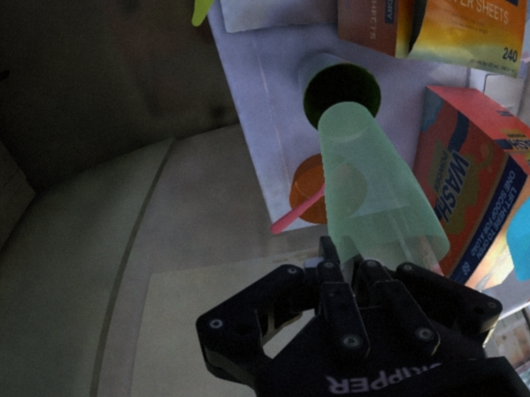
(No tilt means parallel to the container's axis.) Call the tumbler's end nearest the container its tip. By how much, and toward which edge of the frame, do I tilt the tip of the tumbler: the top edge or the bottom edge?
10° toward the bottom edge
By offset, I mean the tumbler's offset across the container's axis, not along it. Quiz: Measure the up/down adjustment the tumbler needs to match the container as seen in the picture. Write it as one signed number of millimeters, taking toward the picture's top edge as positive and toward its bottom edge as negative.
+20.0 mm
